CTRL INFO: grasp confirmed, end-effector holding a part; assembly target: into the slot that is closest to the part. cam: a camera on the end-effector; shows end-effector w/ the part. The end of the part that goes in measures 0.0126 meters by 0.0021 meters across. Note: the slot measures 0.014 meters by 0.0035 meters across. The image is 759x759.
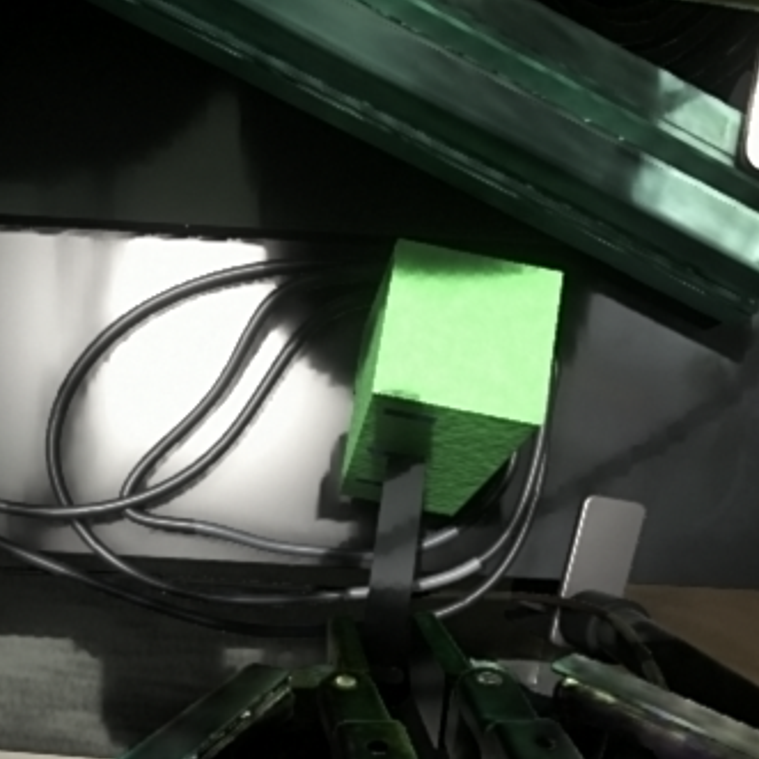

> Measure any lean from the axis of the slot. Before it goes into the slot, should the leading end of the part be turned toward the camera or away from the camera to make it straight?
toward
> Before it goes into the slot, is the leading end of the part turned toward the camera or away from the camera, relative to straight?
away
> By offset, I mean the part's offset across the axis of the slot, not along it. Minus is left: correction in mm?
-5 mm
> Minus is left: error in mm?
5 mm
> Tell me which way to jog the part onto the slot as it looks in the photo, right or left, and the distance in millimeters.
Left, 5 millimeters
